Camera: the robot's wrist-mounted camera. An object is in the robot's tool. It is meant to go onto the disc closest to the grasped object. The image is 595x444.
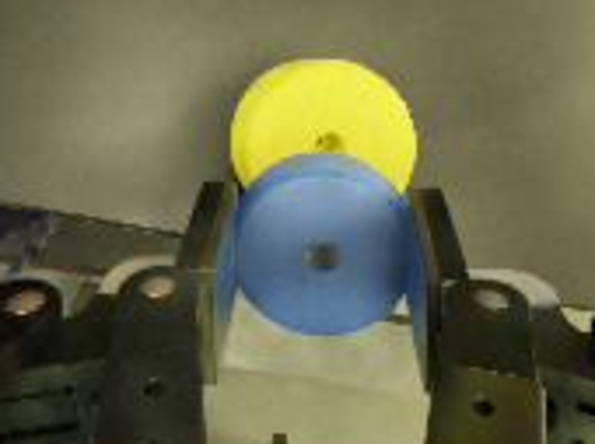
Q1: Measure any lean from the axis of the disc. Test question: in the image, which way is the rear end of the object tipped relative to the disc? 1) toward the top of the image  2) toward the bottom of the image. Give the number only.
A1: 2

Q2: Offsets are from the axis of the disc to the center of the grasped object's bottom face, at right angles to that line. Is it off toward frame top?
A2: No

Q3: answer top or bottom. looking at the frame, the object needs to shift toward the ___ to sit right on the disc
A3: top

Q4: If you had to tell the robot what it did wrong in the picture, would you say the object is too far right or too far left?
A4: I'd say it's too far left.

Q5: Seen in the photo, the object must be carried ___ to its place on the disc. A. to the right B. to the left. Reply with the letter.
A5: A

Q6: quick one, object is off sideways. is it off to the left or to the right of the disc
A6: to the left
